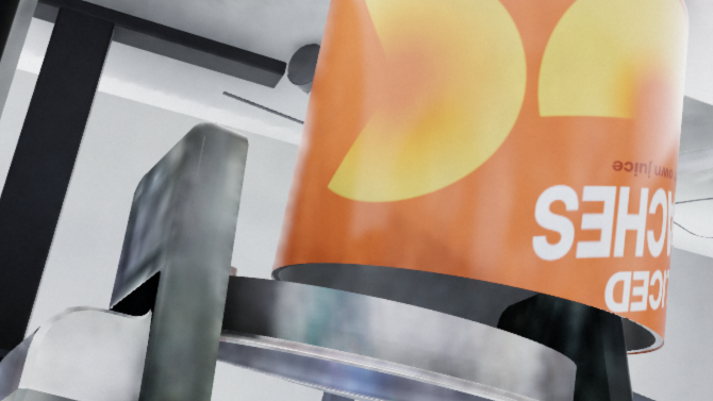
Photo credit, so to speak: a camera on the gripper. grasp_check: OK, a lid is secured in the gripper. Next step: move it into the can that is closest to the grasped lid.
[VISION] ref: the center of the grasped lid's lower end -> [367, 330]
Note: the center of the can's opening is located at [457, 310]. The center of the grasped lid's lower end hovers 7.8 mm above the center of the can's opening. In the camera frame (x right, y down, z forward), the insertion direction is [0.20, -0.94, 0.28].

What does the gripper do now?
Move the lid 13.4 mm right and 14.5 mm farther from the camera. Then guide it straight in.
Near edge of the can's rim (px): [474, 274]
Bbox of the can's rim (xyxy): [279, 260, 654, 350]
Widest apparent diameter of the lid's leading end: 412 px
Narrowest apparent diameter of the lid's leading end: 56 px
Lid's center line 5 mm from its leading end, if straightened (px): [362, 363]
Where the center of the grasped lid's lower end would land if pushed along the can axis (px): [376, 280]
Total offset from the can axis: 19.7 mm
